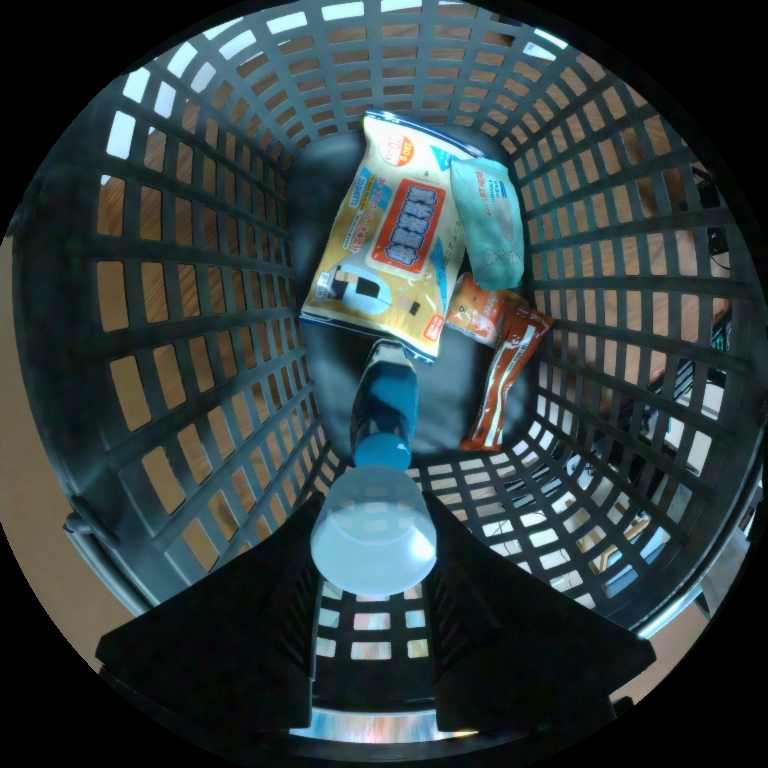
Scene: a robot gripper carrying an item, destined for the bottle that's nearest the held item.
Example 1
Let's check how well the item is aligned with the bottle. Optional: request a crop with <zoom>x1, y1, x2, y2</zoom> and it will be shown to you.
<zoom>200, 360, 450, 610</zoom>
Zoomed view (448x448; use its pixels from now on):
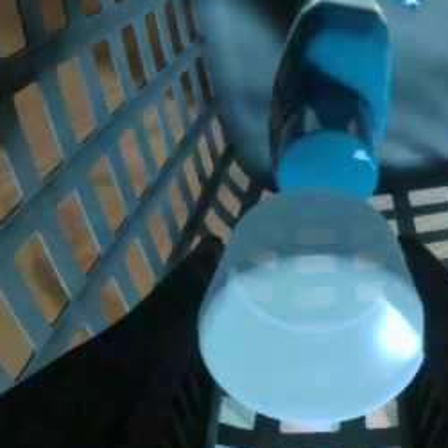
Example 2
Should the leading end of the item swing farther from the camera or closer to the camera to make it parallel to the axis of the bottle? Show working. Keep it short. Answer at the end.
If it were straight, the item would be seen about 42° from end-on
It's seen about 28° from end-on
Its tail end leans 42 - 28 = 14° closer to the camera, so its leading end points farther from the camera
So: closer
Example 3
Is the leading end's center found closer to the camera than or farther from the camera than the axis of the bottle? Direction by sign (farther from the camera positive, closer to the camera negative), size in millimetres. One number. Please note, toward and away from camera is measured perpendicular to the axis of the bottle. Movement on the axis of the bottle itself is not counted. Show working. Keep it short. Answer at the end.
Leading end at (313, 265), bottle at (327, 178)
Gap along the axis ≈ 35.4 mm
Pushed straight on, it lands at (318, 171)
Its miss has a component of 6.2 px closer to the camera
Scale that way ≈ 3.4 px/mm
Offset = 6.2 / 3.4 = 1.8 mm
So: -1.8
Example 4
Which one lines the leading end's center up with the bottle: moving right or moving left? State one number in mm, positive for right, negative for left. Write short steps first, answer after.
Leading end at (313, 265), bottle at (327, 178)
Gap along the axis ≈ 35.4 mm
Pushed straight on, it lands at (318, 171)
Its miss has a component of 9.6 px left
Scale that way ≈ 4.02 px/mm
Offset = 9.6 / 4.02 = 2.4 mm
So: 2.4
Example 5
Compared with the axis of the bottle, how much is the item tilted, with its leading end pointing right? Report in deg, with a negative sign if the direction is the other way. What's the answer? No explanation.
-1
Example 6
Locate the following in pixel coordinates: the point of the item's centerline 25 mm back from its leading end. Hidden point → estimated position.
(312, 343)
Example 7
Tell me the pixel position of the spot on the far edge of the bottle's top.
(326, 219)
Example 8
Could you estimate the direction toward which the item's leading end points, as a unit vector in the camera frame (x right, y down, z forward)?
[-0.02, -0.05, 1.00]
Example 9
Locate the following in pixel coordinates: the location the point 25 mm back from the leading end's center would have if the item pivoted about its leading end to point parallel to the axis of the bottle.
(308, 369)
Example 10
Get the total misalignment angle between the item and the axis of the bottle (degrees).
13°
